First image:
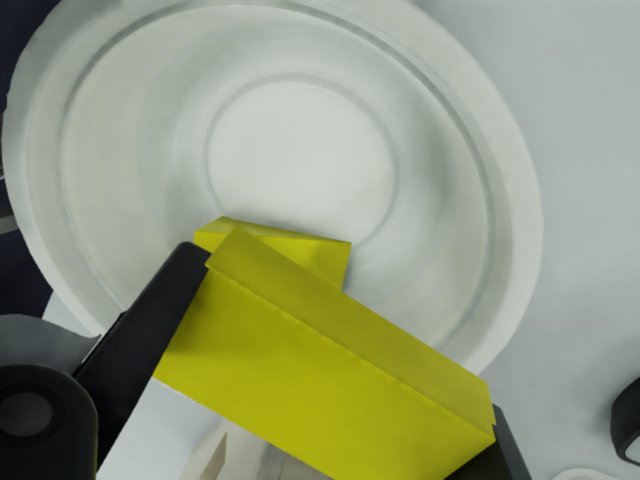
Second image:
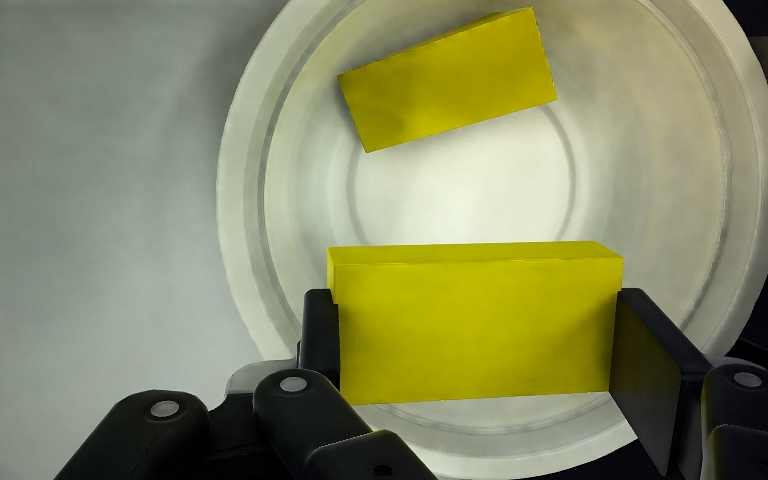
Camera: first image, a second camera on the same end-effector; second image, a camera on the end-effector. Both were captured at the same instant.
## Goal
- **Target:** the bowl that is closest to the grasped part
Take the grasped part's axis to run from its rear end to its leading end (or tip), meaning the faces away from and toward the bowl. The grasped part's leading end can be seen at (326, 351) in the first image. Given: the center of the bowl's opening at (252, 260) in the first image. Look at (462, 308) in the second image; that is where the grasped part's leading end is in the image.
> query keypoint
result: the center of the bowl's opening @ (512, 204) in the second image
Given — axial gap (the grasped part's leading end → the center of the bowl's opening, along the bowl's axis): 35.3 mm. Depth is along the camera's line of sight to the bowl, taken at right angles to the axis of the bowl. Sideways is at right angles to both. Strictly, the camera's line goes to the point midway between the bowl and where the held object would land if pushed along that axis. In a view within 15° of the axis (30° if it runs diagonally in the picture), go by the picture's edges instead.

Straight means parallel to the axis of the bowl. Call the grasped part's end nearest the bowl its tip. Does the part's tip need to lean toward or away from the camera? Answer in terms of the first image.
It needs to lean toward the camera.

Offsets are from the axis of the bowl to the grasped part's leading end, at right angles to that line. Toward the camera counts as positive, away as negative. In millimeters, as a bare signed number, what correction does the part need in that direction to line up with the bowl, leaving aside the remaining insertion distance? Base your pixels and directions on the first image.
-14.5

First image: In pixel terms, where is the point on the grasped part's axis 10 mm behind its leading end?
(318, 386)

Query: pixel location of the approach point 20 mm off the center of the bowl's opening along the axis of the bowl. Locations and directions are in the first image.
(227, 305)

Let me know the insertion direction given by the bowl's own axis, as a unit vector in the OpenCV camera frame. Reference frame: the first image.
[0.19, -0.53, 0.82]

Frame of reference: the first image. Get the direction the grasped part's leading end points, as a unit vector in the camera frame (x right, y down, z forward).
[0.17, -0.46, 0.87]

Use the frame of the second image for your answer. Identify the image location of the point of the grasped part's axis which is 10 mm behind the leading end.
(474, 323)

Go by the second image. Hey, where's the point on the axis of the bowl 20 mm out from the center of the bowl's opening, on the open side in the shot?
(537, 212)

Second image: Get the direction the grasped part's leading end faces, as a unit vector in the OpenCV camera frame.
[-0.15, -0.23, 0.96]

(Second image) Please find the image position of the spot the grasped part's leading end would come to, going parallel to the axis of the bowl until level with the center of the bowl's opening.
(431, 277)

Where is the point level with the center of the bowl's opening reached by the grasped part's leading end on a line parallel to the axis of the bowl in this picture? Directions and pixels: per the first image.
(350, 256)
